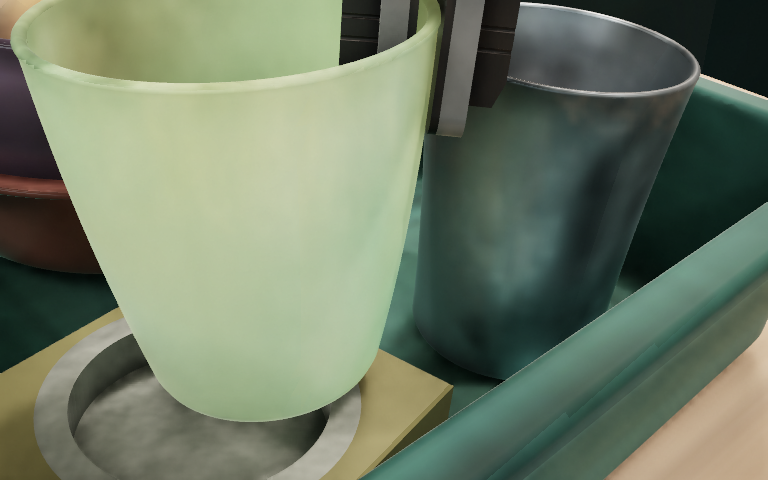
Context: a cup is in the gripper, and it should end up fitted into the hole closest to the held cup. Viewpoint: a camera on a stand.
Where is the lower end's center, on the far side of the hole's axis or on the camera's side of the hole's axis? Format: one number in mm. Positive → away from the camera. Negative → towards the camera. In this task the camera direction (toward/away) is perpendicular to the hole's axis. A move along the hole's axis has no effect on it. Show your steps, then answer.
Lower end at [267, 348], hole at [203, 394]
Gap along the axis ≈ 4.7 mm
Pushed straight in, it lands at [267, 363]
Its miss has a component of 30.5 px away from the camera
Scale that way ≈ 2.8 px/mm
Offset = 30.5 / 2.8 = 10.9 mm
=> 10.9

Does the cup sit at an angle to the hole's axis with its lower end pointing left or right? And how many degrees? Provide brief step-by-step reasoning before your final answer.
Lower end at [267, 348]
50 mm back along its center line: [247, 161]
If it were straight, that would be at [274, 161]
The difference has a component of 26.0 px left
At about 4.81 px/mm, that's 26.0 / 4.81 = 5.4 mm
Its rear end leans asin(5.4 / 50) = 6° that way, so its lower end points right
=> Right, 6°
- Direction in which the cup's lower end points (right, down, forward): [0.01, 0.85, 0.53]
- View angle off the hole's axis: 48°
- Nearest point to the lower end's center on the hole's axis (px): [203, 379]
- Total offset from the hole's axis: 18.3 mm
